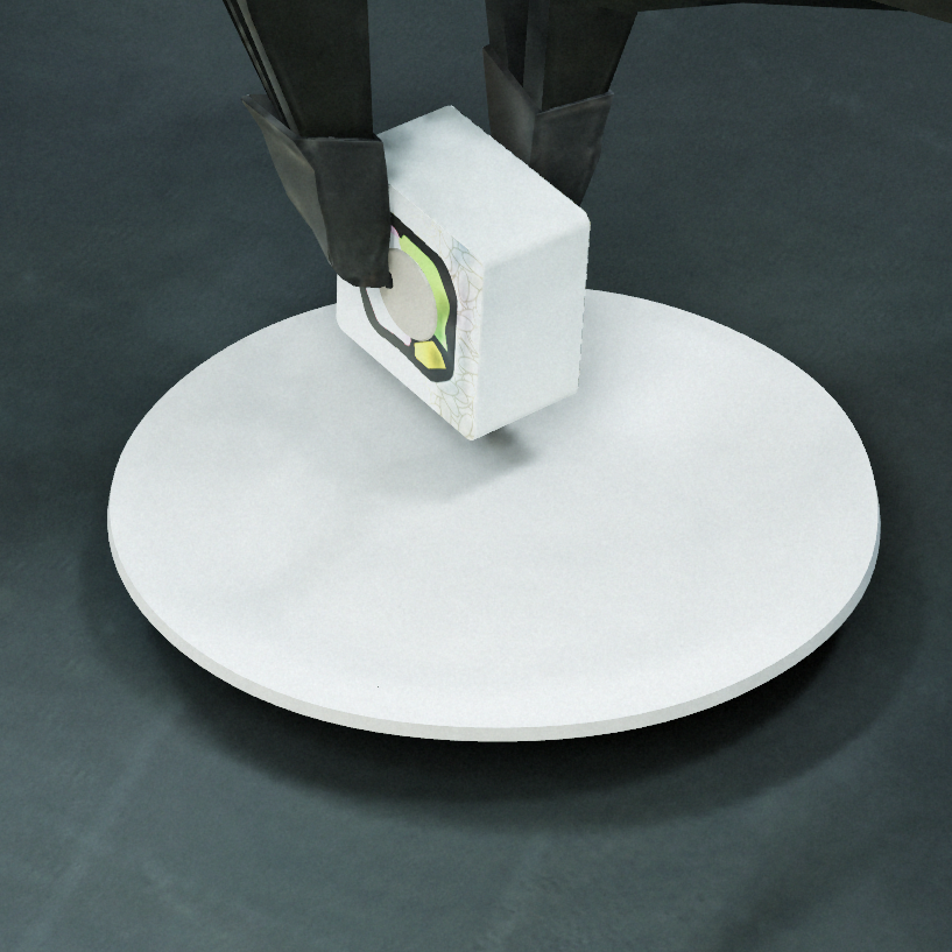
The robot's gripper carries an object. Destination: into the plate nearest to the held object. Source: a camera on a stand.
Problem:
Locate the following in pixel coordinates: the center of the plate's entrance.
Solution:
(496, 491)
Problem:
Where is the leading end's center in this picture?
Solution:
(455, 361)
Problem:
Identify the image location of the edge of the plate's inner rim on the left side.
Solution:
(123, 495)
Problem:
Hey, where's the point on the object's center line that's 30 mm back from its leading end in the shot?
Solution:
(463, 214)
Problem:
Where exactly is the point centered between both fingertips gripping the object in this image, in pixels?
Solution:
(452, 275)
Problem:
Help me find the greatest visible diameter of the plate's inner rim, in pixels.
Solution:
738 px
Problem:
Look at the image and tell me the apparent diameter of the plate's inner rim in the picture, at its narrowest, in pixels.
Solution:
426 px
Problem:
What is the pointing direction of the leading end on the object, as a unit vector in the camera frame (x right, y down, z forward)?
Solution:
[-0.04, 0.78, 0.62]
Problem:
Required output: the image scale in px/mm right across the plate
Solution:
6.3
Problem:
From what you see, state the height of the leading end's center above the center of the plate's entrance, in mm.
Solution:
3 mm
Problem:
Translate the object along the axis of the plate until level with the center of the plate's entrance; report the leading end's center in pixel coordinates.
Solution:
(456, 377)
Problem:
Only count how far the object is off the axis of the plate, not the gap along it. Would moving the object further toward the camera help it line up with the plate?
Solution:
Yes
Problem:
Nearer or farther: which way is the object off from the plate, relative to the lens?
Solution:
Farther
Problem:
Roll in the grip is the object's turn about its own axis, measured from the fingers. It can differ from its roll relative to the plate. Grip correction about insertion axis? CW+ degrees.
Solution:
+18°
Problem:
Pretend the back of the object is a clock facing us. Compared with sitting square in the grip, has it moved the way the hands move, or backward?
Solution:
It has moved backward, 18°.
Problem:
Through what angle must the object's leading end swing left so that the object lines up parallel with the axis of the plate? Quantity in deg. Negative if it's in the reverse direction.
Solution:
-3
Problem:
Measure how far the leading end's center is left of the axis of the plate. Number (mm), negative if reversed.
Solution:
6
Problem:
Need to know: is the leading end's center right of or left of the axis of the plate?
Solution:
Left
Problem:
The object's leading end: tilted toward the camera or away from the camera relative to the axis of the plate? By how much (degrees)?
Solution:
Away, 5°
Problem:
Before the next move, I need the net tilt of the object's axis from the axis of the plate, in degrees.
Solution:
6°
